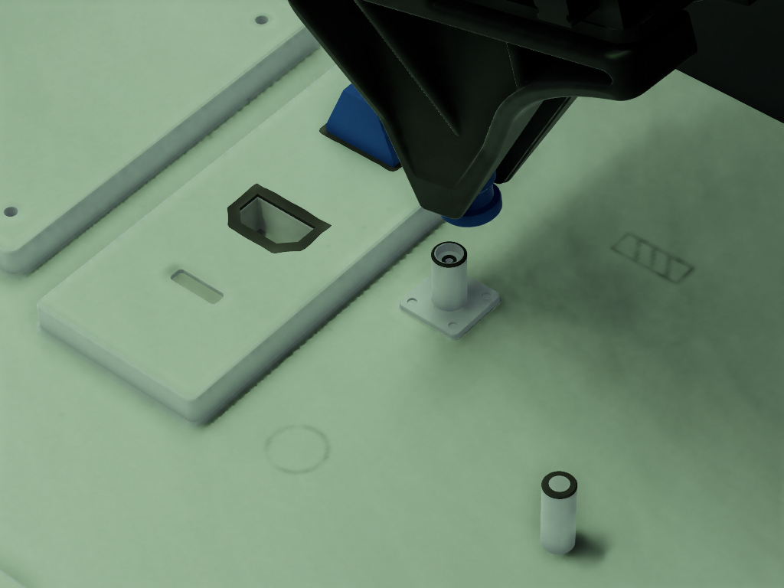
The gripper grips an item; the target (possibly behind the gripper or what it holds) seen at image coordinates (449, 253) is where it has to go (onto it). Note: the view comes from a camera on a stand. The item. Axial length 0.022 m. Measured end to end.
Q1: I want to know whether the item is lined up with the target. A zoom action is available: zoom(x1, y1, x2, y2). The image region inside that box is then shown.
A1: zoom(420, 170, 560, 310)
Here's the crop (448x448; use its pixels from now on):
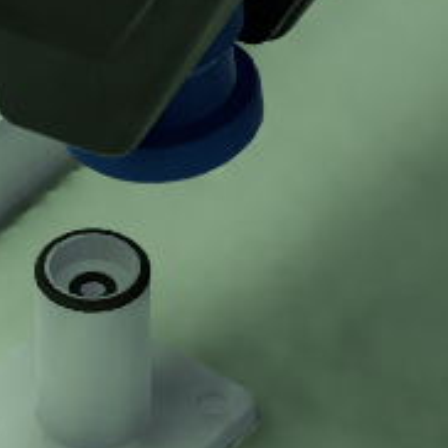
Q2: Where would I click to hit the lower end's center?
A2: (162, 122)
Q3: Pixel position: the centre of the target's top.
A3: (92, 266)
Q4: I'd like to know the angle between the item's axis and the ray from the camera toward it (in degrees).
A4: 51
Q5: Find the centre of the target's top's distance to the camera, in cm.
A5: 68.5 cm
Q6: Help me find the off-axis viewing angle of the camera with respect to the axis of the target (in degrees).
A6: 45
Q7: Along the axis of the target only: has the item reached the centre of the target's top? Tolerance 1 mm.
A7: No
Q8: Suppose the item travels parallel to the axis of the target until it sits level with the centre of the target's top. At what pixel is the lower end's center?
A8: (162, 209)
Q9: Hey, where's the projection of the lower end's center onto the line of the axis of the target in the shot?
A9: (91, 178)
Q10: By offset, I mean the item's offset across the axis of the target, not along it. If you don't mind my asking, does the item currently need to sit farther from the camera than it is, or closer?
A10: closer
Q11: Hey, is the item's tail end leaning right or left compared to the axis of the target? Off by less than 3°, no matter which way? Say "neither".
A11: Left
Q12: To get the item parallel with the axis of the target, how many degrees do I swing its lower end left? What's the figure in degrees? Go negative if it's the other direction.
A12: 5
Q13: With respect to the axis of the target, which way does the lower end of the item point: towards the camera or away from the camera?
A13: Towards
